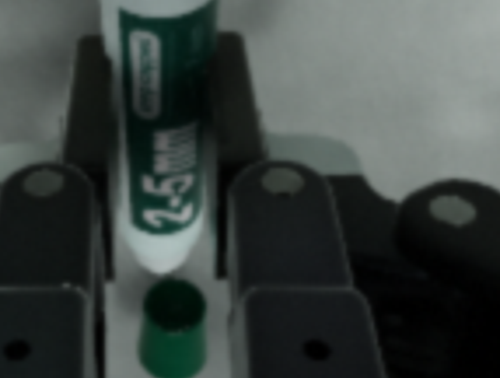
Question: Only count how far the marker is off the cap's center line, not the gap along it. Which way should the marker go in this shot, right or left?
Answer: It should go right.

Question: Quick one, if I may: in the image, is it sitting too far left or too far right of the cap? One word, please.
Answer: left

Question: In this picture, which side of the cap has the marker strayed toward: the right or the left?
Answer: It has strayed toward the left.

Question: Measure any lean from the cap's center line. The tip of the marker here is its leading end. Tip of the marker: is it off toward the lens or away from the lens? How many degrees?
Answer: Away from the lens, 5.9°

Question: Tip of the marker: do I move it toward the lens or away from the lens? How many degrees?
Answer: Toward the lens, 5.9°
